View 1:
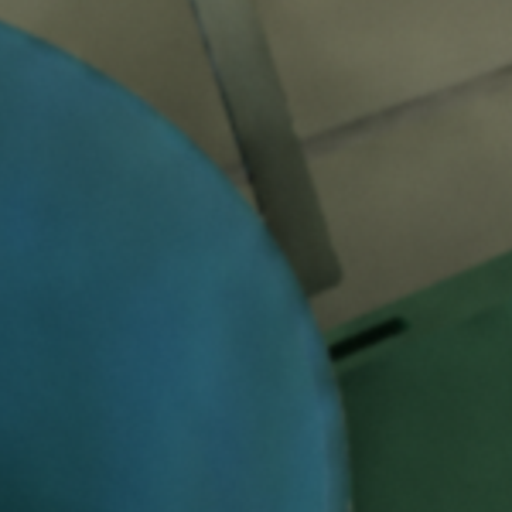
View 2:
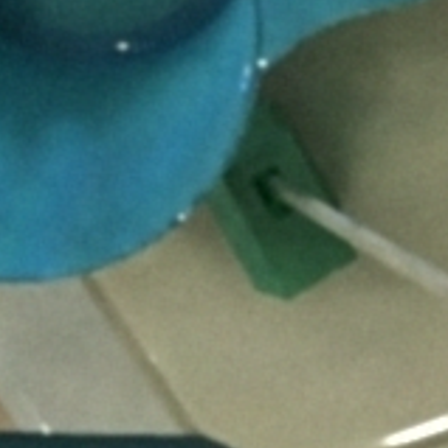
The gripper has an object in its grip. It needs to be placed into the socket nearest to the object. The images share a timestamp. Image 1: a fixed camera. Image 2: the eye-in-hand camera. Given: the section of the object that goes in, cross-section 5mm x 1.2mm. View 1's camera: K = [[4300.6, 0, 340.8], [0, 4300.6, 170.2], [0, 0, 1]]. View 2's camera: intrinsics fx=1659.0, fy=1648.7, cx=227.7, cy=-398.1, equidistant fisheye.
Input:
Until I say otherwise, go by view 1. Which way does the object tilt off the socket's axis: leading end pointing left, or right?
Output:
Left

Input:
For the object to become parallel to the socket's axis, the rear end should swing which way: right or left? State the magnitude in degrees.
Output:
4° left

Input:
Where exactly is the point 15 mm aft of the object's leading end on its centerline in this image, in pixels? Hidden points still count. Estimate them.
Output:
(264, 124)

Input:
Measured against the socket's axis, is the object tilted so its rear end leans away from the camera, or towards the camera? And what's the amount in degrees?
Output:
7° towards

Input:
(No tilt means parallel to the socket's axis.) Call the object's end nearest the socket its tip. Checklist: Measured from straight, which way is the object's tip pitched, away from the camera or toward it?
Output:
The tip is pitched 7° away from the camera.

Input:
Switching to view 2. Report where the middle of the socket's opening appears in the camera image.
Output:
(275, 193)

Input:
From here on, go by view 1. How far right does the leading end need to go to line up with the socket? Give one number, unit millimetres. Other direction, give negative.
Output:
+1.6

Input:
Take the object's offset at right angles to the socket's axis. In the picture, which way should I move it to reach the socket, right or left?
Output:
right

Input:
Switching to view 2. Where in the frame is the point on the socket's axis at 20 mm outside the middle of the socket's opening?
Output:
(320, 200)

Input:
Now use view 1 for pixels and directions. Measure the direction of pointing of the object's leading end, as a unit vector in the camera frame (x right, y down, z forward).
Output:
[0.28, 0.90, 0.34]

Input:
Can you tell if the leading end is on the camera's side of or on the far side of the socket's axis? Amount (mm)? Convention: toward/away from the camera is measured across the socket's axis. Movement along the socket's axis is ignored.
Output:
0.8 mm to the camera's side

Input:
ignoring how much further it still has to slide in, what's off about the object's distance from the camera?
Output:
it's too close

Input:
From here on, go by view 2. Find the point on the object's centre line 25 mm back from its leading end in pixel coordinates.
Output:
(322, 215)

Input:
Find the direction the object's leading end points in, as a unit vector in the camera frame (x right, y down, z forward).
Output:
[-0.23, 0.18, 0.96]

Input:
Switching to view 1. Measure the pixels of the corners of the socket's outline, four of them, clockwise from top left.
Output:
(302, 357), (399, 315), (414, 326), (315, 369)

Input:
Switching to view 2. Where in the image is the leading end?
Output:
(279, 188)

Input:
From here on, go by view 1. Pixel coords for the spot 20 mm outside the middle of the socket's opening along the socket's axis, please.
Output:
(270, 118)

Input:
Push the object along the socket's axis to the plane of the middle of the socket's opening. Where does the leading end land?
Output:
(340, 351)

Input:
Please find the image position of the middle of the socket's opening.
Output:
(358, 342)

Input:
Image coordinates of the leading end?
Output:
(317, 291)

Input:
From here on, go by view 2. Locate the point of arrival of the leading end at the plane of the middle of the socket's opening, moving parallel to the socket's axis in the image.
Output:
(267, 186)

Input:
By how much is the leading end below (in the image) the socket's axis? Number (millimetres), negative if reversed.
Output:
-0.9

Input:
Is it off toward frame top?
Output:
Yes
